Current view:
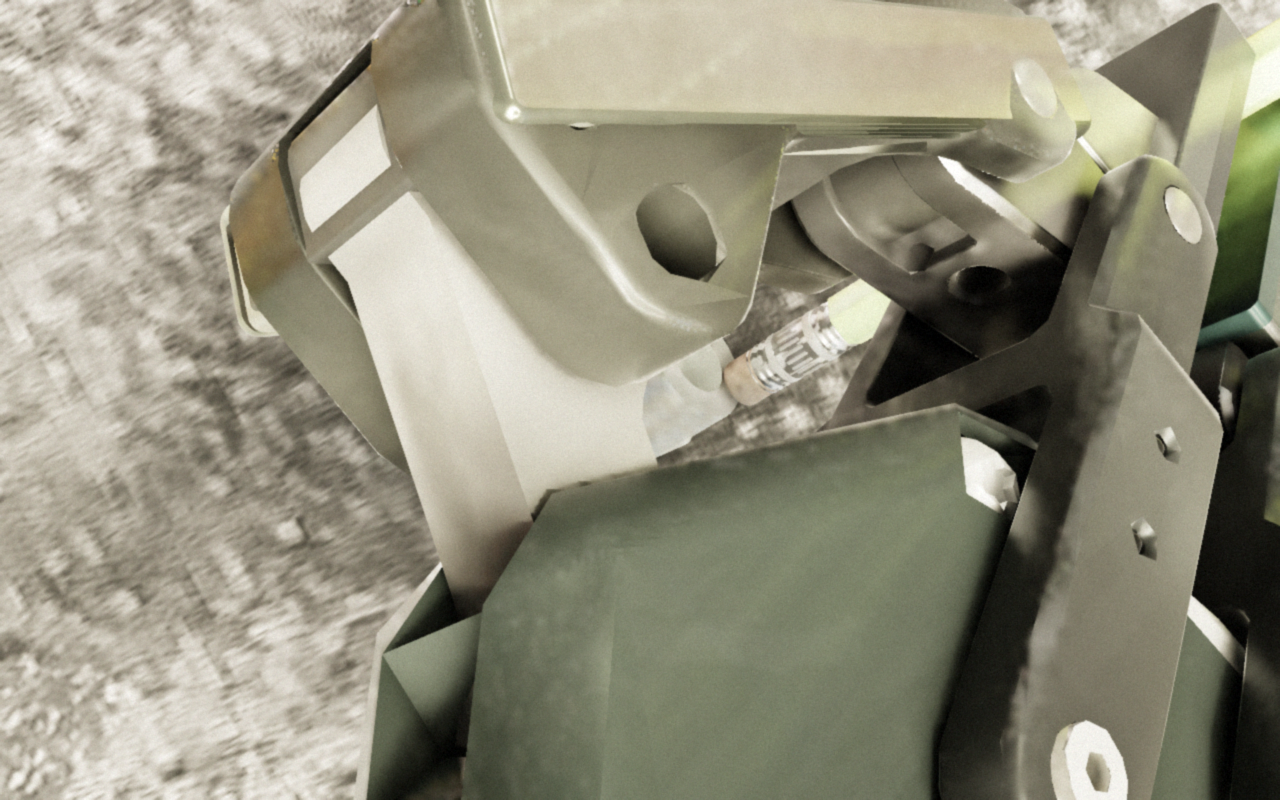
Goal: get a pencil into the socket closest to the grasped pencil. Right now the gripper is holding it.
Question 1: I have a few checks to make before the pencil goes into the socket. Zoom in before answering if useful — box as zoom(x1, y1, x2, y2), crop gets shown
zoom(560, 170, 900, 510)
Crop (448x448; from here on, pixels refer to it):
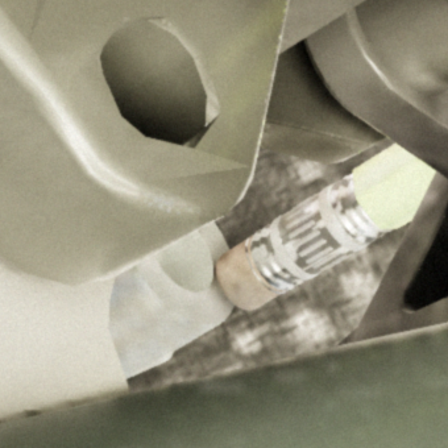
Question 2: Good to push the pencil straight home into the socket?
No. Shift the pencil 6.0 mm toward the top of the picture and 4.8 mm to the near side. Then guide it straight in.
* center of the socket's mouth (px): [181, 250]
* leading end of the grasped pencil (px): [235, 283]
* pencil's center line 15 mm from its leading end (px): [342, 219]
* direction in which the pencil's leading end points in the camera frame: [-0.69, 0.43, 0.58]
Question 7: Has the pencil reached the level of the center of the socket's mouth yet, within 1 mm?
yes
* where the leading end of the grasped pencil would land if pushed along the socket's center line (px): [232, 285]
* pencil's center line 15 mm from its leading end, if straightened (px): [341, 219]
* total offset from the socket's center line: 7.7 mm
